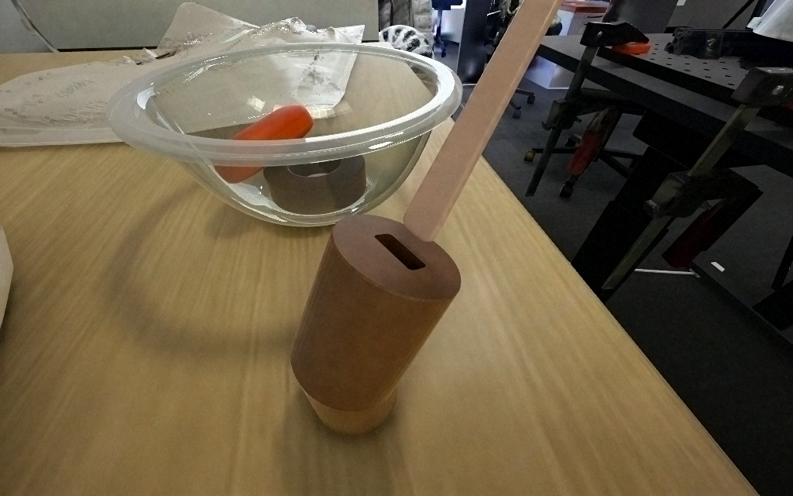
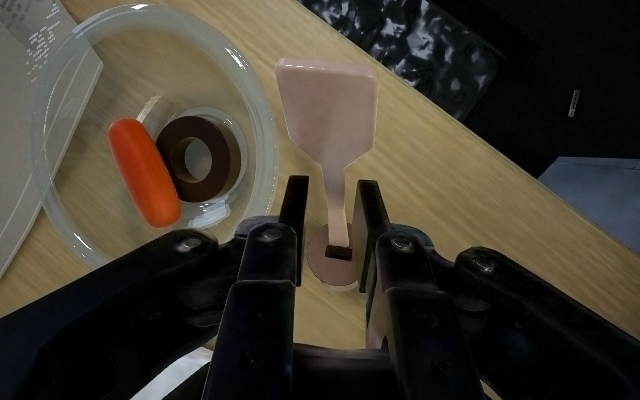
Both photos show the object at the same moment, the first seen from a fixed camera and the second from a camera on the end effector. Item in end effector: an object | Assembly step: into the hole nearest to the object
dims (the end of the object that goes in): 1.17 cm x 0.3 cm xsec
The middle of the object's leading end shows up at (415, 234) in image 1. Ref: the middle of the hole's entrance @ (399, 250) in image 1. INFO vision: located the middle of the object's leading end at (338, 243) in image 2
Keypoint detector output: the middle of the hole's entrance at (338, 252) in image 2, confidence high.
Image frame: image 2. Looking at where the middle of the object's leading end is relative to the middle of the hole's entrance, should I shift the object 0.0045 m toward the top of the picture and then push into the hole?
Not yet. That move goes the wrong way. Tilt the object's rear end 3° toward the bottom of the picture, pivoting on its leading end. Shift the object 0.0045 m toward the bottom of the picture. Then slide it straight in.
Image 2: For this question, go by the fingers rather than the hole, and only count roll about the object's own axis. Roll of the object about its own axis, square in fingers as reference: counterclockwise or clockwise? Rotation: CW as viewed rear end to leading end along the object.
clockwise
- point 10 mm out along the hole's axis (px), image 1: (414, 220)
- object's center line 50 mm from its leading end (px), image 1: (521, 40)
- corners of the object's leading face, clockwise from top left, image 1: (399, 223), (405, 223), (431, 244), (426, 245)
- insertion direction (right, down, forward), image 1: [-0.39, 0.80, 0.46]
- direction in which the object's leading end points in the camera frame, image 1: [-0.42, 0.81, 0.41]
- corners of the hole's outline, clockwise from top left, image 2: (326, 244), (353, 249), (351, 261), (324, 256)
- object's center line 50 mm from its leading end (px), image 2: (336, 216)
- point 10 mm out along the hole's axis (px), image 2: (338, 249)
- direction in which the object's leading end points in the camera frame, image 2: [0.07, 0.36, 0.93]
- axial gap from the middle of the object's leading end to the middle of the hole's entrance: 0.0048 m
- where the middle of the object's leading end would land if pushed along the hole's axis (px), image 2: (339, 245)
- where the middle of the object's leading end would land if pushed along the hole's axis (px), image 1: (408, 247)
